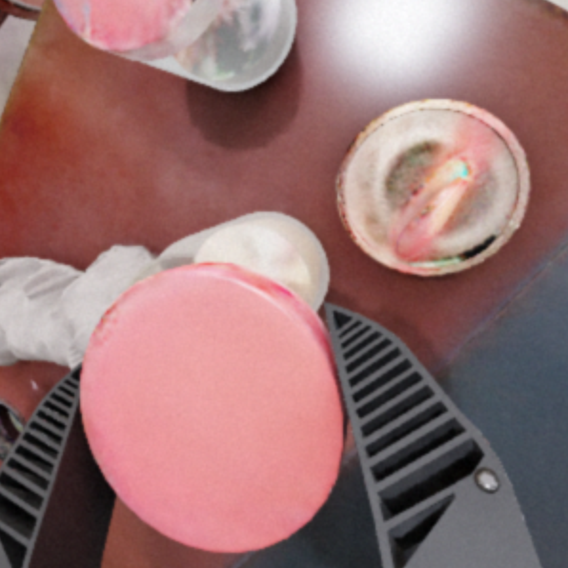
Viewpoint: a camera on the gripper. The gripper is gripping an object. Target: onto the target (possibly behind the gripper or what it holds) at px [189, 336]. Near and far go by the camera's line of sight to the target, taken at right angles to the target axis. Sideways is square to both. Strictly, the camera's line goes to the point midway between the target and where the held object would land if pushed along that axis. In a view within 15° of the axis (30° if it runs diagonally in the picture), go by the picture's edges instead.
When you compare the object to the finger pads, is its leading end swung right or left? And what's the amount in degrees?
0°
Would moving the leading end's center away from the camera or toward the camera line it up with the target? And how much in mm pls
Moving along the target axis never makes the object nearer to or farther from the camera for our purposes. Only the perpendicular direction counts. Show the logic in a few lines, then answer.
Leading end at (218,387), target at (189,336)
Gap along the axis ≈ 31.6 mm
Pushed straight on, it lands at (254,343)
Its miss has a component of 43.0 px toward the camera
Scale that way ≈ 2.33 px/mm
Offset = 43.0 / 2.33 = 18.5 mm
So: 18.5 mm away
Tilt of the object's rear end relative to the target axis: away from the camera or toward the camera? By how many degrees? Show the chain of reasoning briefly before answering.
If it were straight, the object would be seen about 38° from end-on
It's seen about 29° from end-on
Its rear end leans 38 - 29 = 9° toward the camera, so its leading end points away from the camera
So: 9° toward
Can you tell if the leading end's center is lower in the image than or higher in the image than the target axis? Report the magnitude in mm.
18.1 mm lower
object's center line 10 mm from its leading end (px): (205,401)
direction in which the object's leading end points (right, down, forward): [0.32, -0.02, 0.95]
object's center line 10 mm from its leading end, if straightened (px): (203,406)
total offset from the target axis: 25.8 mm
